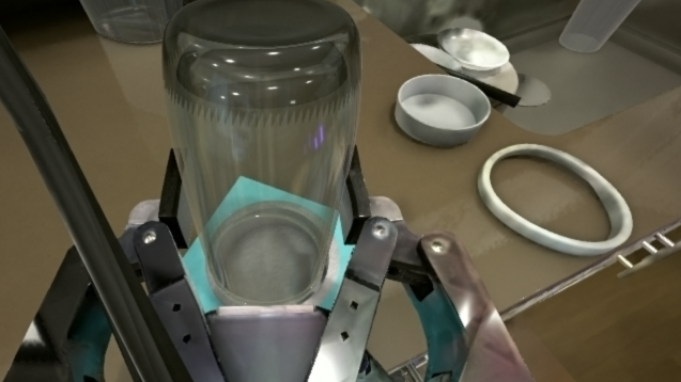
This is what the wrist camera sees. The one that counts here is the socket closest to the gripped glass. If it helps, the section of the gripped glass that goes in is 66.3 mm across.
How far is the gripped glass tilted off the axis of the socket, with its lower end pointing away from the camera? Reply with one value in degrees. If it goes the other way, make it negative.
-8
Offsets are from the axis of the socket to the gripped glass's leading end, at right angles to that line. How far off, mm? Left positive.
3 mm
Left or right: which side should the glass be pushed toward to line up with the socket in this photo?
right
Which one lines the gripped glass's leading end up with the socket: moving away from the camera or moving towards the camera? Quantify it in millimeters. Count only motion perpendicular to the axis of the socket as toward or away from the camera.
11 mm away
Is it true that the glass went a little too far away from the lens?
No
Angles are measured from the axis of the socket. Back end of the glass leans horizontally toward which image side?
Right
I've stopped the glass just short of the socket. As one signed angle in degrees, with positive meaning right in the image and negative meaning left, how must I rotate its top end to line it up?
-5°
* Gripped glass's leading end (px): x=267, y=257
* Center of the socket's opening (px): x=272, y=254
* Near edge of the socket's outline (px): x=280, y=310
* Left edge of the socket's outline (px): x=215, y=263
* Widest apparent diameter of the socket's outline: 114 px
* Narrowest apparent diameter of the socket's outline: 103 px
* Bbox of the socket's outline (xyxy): [215, 208, 328, 311]
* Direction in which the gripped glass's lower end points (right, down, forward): [-0.01, 0.71, 0.71]
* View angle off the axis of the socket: 27°
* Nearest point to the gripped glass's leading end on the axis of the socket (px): x=270, y=239
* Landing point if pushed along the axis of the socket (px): x=269, y=271
